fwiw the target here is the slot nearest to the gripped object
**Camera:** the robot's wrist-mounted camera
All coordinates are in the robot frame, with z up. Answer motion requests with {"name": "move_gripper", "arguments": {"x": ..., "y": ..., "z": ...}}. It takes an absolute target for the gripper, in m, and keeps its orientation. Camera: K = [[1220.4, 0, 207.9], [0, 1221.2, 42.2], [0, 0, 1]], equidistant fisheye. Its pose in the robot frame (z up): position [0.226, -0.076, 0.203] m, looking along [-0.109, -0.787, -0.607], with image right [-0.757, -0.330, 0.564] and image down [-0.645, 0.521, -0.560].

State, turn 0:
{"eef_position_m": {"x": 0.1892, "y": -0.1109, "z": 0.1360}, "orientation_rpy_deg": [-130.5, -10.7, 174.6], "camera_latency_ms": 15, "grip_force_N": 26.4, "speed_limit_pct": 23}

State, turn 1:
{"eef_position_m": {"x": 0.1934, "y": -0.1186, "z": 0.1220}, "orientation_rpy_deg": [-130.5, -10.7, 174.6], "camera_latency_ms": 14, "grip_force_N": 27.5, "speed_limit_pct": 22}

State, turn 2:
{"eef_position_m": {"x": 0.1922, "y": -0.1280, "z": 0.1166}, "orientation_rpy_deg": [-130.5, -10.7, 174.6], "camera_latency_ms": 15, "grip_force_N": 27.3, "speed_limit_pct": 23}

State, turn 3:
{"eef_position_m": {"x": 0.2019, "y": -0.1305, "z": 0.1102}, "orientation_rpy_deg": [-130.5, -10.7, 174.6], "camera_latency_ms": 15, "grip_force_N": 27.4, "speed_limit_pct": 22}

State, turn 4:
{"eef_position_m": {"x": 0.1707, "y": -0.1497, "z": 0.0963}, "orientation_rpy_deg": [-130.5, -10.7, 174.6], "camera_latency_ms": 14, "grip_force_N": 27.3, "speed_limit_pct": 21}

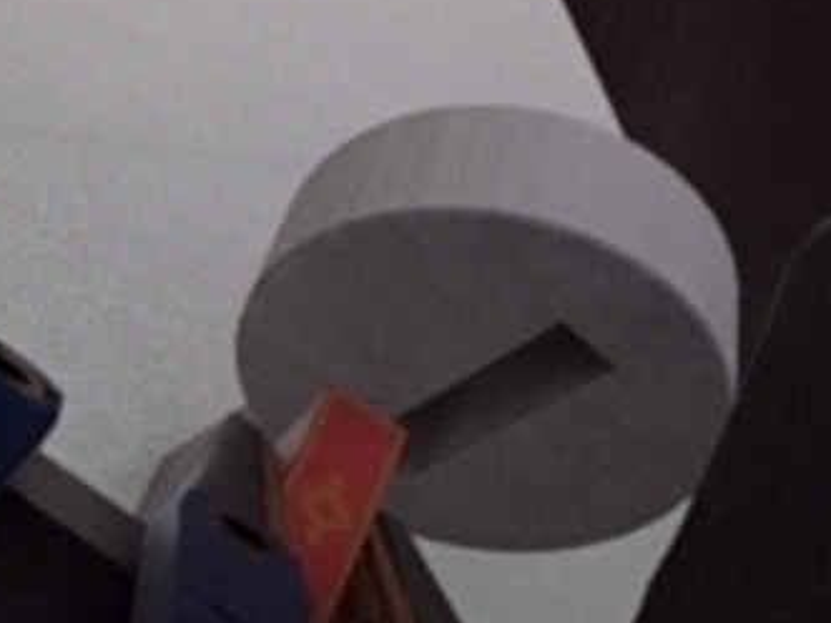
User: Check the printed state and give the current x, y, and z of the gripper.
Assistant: {"x": 0.1707, "y": -0.1497, "z": 0.0963}
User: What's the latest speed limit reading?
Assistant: 21%
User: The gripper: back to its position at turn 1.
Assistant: {"name": "move_gripper", "arguments": {"x": 0.1934, "y": -0.1186, "z": 0.1220}}
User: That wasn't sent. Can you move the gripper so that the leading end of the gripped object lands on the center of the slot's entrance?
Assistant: {"name": "move_gripper", "arguments": {"x": 0.1455, "y": -0.1838, "z": 0.0968}}
